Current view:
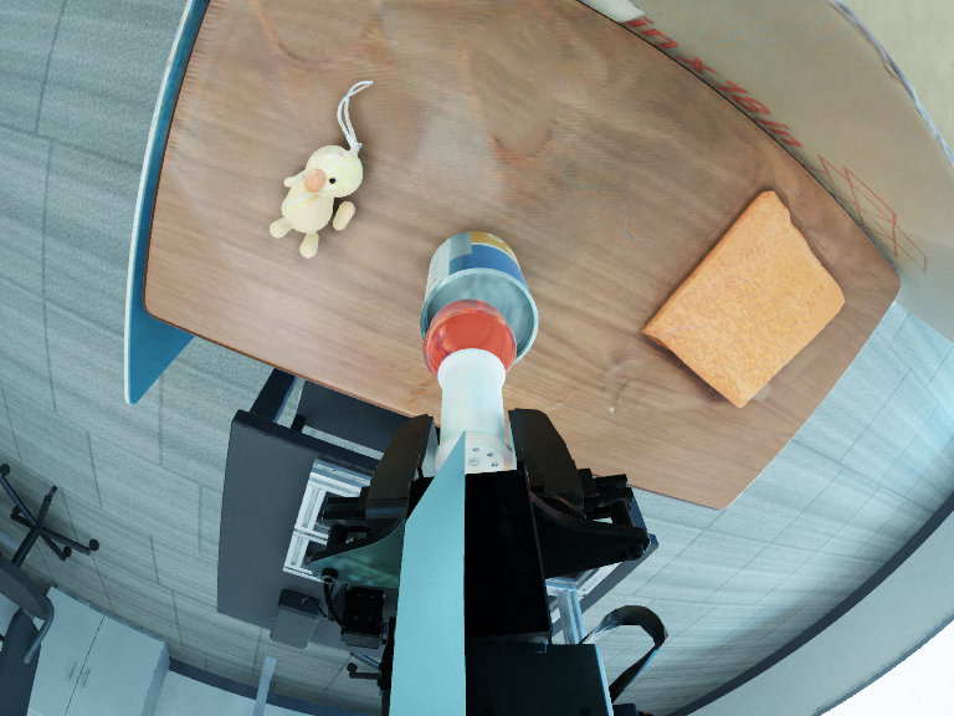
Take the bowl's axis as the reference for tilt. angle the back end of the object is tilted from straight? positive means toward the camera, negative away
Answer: -8°
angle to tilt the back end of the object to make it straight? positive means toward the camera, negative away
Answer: +8°
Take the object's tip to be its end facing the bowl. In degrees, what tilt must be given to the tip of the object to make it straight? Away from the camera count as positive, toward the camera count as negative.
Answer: +8°
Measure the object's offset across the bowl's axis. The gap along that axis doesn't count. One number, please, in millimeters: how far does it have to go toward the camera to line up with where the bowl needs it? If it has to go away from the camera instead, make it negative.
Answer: -5.7 mm
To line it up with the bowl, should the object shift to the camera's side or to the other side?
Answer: the other side
